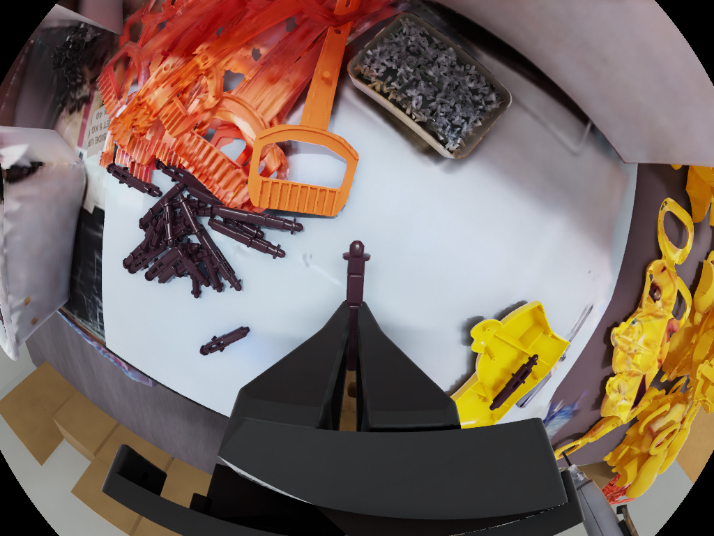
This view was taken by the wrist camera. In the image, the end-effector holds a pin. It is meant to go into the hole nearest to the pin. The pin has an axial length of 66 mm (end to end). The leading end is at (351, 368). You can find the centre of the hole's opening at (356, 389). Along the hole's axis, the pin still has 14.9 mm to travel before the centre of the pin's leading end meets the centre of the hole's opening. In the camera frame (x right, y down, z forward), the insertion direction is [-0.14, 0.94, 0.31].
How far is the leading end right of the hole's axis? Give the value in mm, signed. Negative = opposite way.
-4.7
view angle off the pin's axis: 50 degrees
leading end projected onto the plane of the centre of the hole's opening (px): (348, 388)
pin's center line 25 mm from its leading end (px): (353, 327)

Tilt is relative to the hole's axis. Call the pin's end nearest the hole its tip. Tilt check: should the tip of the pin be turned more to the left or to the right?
left
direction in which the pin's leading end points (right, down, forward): [-0.04, 0.94, 0.33]
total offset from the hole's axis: 4.7 mm
